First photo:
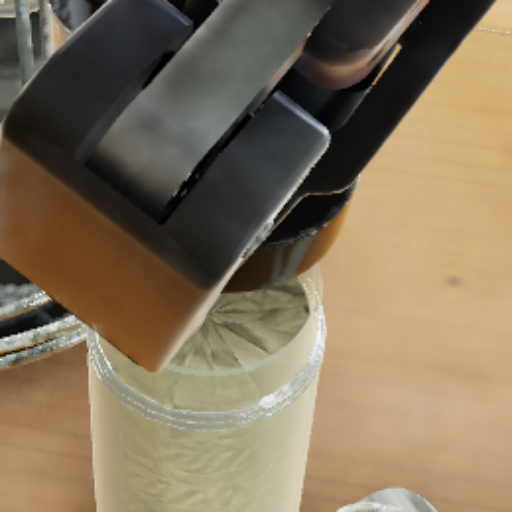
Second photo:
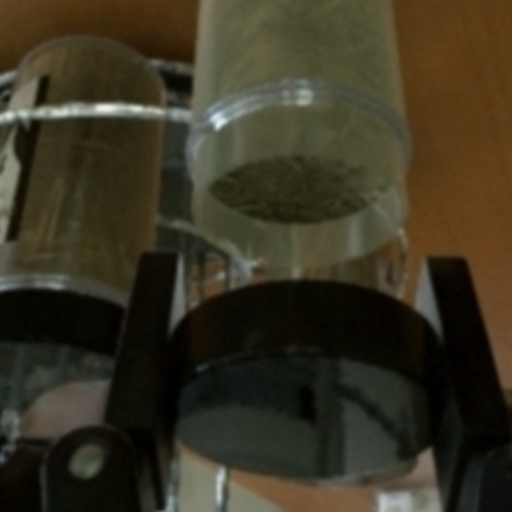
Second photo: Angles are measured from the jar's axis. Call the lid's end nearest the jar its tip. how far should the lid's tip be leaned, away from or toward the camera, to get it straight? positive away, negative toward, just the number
-7°

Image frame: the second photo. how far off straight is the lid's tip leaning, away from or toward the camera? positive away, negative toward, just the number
+7°

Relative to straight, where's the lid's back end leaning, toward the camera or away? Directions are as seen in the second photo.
It's leaning toward the camera.
